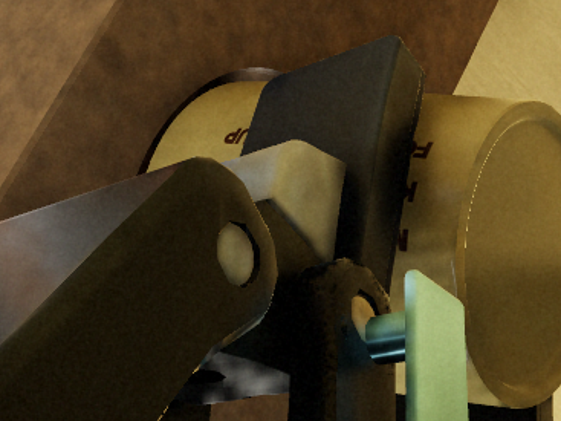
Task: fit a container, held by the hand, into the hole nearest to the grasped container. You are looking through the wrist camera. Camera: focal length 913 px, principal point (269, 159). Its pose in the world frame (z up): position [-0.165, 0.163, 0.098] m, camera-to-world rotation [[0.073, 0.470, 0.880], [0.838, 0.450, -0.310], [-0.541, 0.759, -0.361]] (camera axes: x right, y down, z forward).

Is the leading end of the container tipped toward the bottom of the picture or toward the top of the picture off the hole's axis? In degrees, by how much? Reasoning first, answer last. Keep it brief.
Leading end at (246, 225)
50 mm back along its center line: (525, 242)
If it were straight, that would be at (516, 310)
The difference has a component of 67.1 px toward the top of the picture
At about 8.02 px/mm, that's 67.1 / 8.02 = 8.4 mm
Its tail end leans asin(8.4 / 50) = 10° that way, so its leading end points toward the bottom of the picture
=> 10° down
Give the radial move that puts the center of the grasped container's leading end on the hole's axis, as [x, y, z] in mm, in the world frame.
[4.5, 2.5, -3.2]
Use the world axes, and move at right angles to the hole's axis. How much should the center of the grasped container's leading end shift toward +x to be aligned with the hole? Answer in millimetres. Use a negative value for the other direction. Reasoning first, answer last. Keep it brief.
Move toward the bottom of the picture ≈ -0.8 mm, along [0.36, 0.20, 0.91]
Move away from the viewer ≈ 6.0 mm, along [0.79, 0.45, -0.41]
x: -0.8 × 0.36 + 6.0 × 0.79 = 4.5 mm
=> +4.5
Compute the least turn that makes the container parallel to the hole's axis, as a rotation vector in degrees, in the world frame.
[7, 4, -5]
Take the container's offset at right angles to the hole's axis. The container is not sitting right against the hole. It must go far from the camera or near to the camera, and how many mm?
Far from the camera, by 6.0 mm.
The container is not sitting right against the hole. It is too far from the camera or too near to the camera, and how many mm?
Too near to the camera, by 6.0 mm.
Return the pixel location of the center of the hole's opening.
(244, 220)
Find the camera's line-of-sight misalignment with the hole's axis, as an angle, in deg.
45
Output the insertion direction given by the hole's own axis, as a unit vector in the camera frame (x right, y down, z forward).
[-0.69, -0.16, 0.70]
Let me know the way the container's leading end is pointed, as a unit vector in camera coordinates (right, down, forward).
[-0.71, 0.01, 0.70]
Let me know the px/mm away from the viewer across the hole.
4.1
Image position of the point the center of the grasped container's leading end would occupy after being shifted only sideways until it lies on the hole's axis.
(271, 228)
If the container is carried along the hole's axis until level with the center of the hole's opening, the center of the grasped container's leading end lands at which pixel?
(219, 217)
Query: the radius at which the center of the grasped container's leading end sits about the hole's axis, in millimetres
6.0
